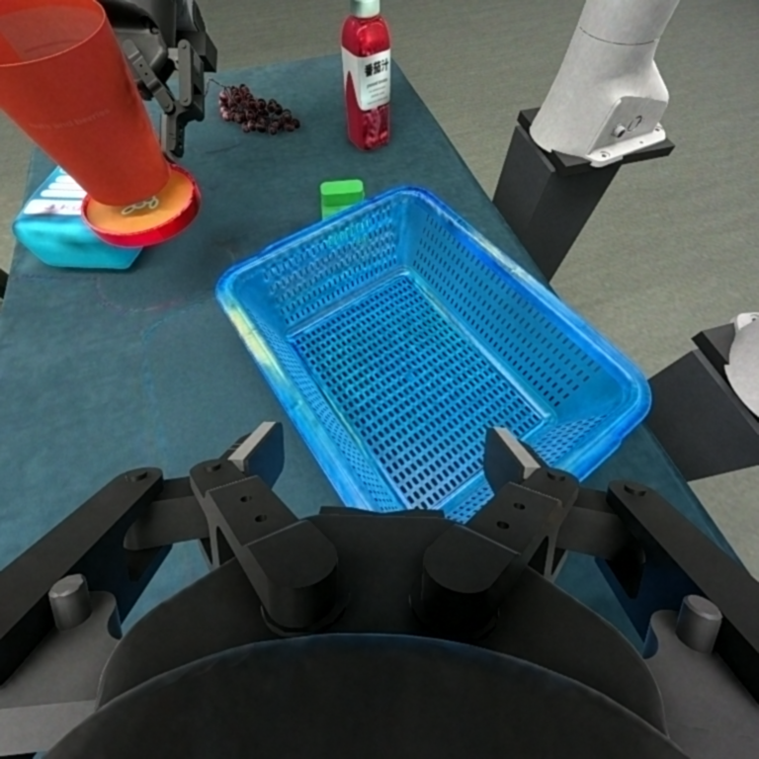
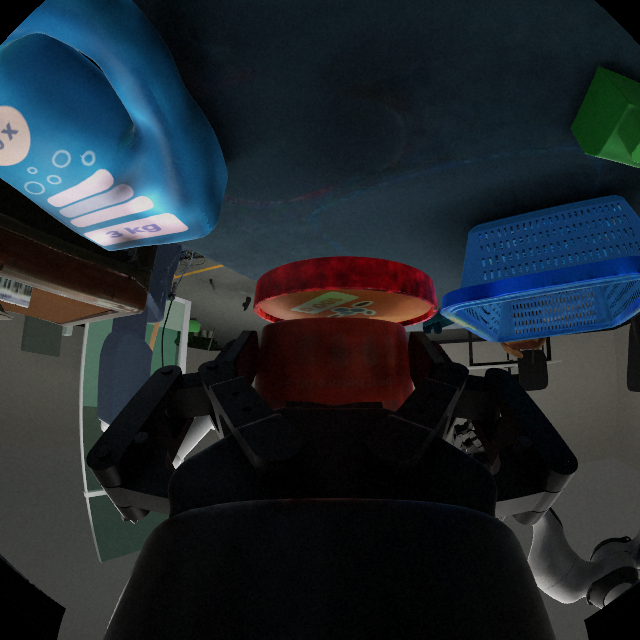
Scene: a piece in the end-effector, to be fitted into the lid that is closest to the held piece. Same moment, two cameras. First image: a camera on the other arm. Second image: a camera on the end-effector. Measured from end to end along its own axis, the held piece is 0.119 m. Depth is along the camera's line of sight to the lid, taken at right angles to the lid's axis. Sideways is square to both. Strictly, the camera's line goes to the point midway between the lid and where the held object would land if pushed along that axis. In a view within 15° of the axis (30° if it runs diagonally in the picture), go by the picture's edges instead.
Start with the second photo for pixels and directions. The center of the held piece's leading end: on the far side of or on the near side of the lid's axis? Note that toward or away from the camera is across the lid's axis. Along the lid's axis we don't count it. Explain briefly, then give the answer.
The second photo: leading end at (333,329), lid at (345,316)
The first photo: leading end at (130,179), lid at (138,196)
Let g be the gap along the axis, d the offset away from the second photo's camera, and s the offset to the right in the second photo
s ≈ -6.9 mm
In the second photo it looks 7.9 mm out along the axis: 0.98 g + 0.22 d = 7.9
In the first photo it looks 2.4 mm across the axis (right is positive): -0.66 d + 0.75 s = 2.4
Solving: g = 10.6 mm, d = -11.5 mm
=> Near side

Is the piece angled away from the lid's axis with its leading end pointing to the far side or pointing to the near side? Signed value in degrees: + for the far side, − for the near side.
-2
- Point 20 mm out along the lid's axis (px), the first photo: (126,177)
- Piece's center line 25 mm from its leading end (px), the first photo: (113,155)
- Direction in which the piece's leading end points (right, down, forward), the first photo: [-0.01, 0.42, 0.91]
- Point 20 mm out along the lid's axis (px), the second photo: (345,347)
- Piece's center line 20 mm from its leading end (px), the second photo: (333,363)
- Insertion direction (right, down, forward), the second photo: [0.02, -0.98, 0.20]
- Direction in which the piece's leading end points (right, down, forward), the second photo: [0.01, -0.98, 0.17]
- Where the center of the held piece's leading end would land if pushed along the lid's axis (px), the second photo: (334,311)
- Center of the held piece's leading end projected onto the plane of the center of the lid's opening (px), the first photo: (136,188)
